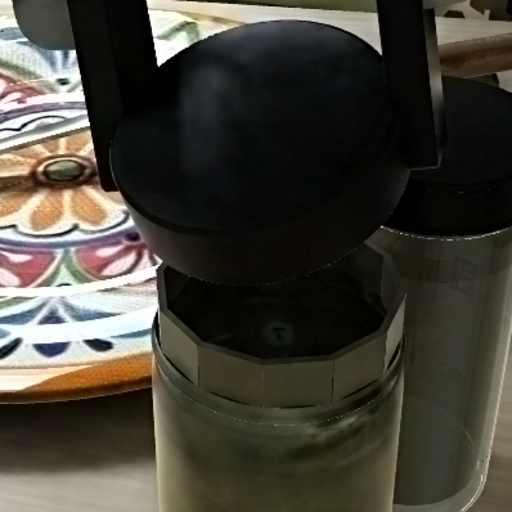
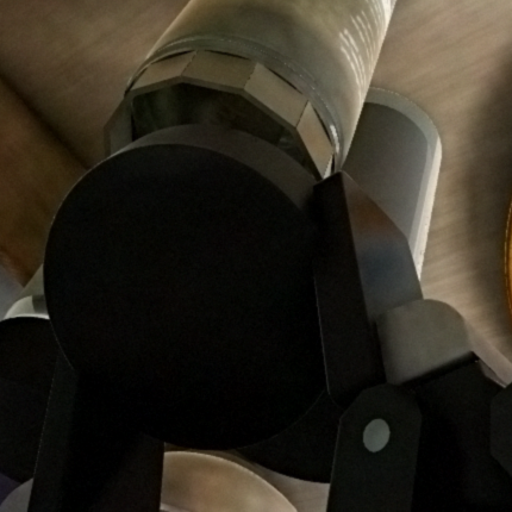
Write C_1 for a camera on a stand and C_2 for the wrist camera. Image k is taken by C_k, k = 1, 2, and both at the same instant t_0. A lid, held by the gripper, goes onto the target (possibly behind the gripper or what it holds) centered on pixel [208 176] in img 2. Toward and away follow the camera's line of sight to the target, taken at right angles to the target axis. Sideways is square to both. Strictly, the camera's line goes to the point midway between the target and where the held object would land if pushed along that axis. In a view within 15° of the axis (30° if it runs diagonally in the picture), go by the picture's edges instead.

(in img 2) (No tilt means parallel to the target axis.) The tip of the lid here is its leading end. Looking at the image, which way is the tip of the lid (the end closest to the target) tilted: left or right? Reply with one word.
right
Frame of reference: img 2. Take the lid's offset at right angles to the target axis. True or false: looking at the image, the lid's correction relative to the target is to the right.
False
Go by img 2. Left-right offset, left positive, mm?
-8 mm
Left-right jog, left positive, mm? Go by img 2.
8 mm
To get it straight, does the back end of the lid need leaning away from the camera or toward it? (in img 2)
Away from the camera
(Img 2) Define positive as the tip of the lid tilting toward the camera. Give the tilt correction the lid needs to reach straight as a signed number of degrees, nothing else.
19
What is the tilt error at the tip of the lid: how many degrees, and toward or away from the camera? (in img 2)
19° away from the camera
